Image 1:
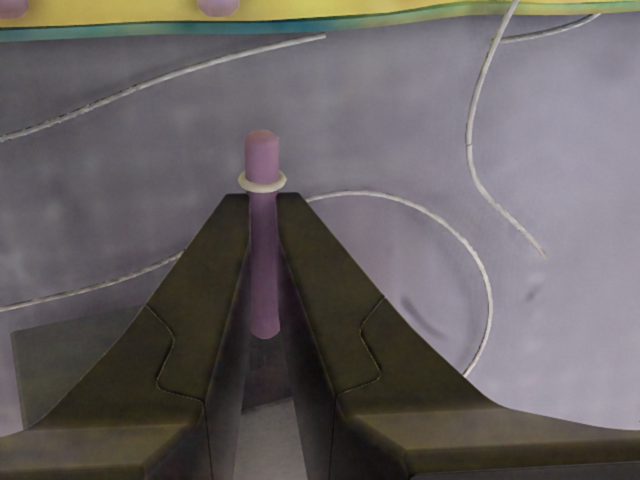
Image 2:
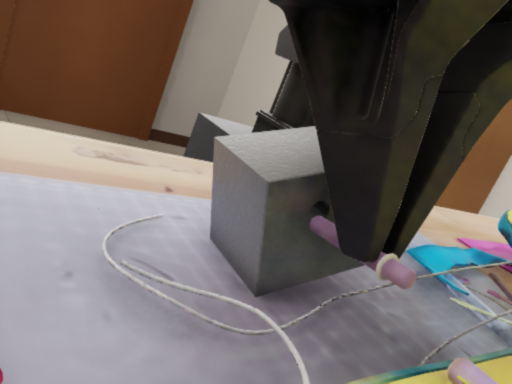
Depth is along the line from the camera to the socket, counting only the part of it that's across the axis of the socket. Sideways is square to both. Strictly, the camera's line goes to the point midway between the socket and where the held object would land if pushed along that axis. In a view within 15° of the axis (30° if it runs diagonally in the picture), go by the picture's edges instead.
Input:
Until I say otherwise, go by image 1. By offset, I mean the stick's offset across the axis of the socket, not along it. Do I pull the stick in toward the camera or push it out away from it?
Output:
Pull it in toward the camera, 2.2 mm.
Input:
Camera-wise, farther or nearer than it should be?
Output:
Farther
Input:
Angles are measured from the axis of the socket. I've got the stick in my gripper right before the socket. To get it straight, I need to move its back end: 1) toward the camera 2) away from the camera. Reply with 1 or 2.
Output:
2
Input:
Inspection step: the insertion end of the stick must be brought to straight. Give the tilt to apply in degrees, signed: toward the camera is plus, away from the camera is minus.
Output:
7°
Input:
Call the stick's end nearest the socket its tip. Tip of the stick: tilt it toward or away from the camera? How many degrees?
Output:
Toward, 7°
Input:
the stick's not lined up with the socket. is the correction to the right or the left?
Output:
to the left
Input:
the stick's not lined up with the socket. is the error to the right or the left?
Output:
to the right
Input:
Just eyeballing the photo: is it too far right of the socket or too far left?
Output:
It's too far right.
